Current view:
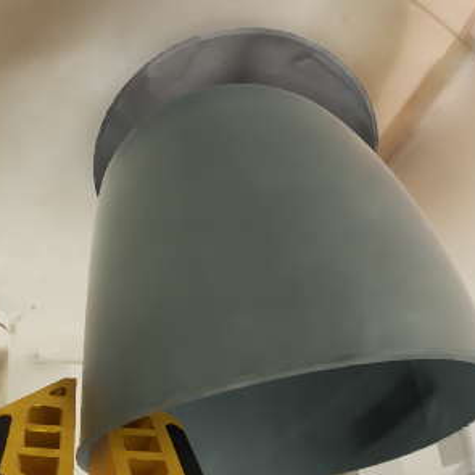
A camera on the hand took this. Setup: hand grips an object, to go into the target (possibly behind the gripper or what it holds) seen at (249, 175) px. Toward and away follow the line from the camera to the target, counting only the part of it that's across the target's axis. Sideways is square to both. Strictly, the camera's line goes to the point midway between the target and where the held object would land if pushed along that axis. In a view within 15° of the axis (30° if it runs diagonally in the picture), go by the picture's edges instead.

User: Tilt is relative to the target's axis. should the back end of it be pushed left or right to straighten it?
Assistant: right
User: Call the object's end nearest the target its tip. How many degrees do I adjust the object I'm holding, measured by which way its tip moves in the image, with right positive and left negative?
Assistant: -5°
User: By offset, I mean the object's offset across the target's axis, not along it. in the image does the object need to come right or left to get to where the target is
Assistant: right
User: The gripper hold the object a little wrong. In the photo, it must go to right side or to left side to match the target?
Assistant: Right side
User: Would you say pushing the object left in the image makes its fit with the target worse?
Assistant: Yes
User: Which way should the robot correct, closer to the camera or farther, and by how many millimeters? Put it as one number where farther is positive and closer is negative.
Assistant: -6.1 mm
